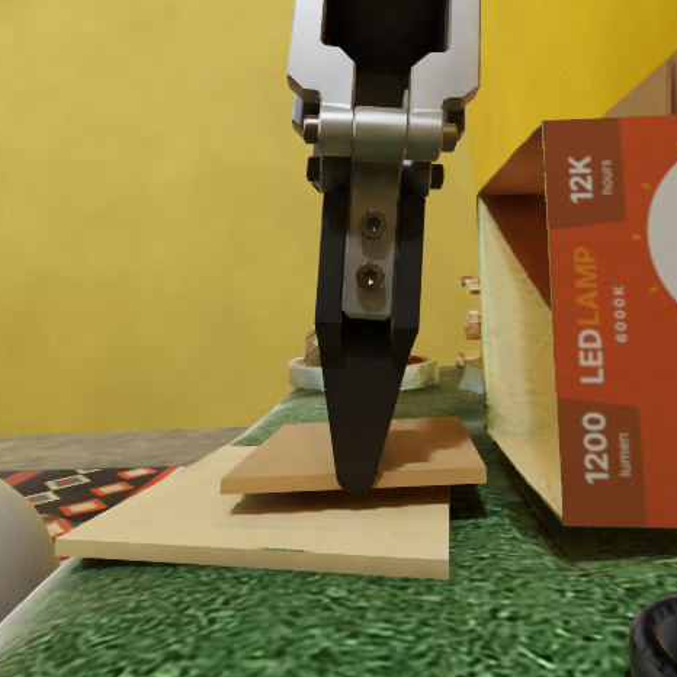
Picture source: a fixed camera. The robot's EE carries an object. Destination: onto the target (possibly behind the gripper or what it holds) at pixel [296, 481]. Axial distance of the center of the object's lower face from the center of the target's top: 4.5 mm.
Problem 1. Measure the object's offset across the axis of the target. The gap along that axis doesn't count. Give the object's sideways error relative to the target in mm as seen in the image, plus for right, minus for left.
+16.3 mm

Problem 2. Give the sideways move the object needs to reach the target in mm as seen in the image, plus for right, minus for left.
-16.3 mm

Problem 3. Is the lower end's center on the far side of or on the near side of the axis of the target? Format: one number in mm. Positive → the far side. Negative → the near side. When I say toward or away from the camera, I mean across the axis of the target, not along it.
2.3

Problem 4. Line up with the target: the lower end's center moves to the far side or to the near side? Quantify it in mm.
near side, 2.3 mm

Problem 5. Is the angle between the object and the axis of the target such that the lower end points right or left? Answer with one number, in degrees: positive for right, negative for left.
-1

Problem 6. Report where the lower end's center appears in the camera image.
(361, 455)

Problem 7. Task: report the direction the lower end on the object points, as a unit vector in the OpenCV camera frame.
[0.04, 0.99, -0.14]

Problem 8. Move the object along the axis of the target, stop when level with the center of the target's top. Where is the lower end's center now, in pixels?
(362, 474)

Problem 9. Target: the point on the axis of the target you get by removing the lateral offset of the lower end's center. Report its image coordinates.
(295, 462)
